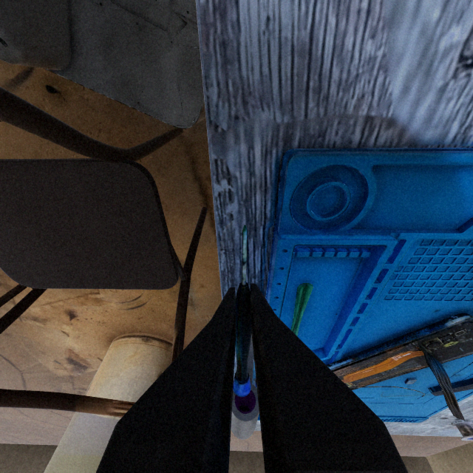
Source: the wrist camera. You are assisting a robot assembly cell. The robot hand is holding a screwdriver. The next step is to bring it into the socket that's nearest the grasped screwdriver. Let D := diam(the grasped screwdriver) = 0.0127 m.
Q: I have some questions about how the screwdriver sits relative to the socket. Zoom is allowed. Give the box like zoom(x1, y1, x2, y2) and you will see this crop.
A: zoom(200, 350, 310, 460)
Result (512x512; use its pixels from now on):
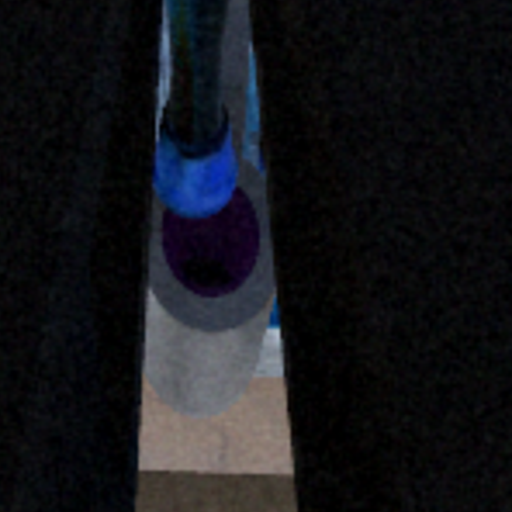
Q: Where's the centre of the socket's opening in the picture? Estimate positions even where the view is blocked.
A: [210, 232]
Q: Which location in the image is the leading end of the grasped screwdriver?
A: [193, 174]
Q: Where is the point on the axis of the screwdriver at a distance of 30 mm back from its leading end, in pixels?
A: [196, 30]
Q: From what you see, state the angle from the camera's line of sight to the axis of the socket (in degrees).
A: 15°
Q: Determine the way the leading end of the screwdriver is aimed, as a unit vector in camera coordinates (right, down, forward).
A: [0.00, 0.93, 0.36]
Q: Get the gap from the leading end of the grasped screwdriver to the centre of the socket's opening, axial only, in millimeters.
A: 23.9 mm
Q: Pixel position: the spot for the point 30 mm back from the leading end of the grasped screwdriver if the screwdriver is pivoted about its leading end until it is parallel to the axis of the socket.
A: [200, 88]
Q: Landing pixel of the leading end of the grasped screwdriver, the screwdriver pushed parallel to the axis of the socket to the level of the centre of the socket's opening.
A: [189, 229]
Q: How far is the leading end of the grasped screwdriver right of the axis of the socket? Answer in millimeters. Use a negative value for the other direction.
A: -3.4
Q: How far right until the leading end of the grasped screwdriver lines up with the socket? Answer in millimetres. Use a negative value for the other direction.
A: 3.4
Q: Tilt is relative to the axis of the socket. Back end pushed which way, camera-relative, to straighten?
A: Toward the camera.
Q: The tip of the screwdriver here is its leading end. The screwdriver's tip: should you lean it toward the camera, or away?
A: away
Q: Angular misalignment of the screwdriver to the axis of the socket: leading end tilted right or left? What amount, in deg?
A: Right, 3°
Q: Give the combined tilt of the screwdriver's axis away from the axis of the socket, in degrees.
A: 14°
